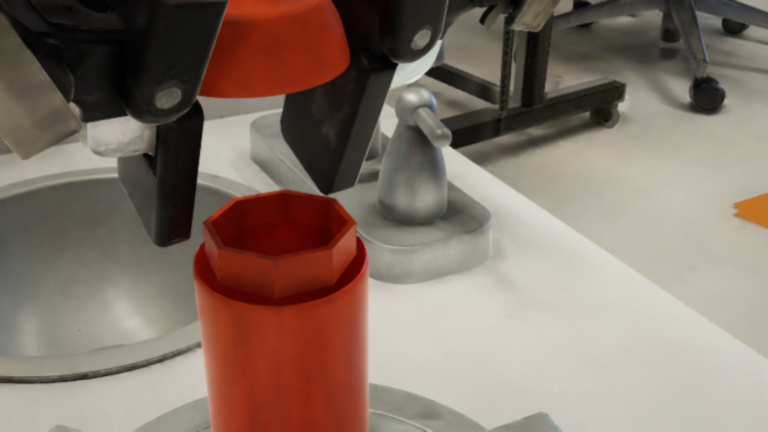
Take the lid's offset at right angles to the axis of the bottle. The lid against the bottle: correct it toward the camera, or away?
toward the camera

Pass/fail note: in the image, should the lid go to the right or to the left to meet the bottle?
To the right
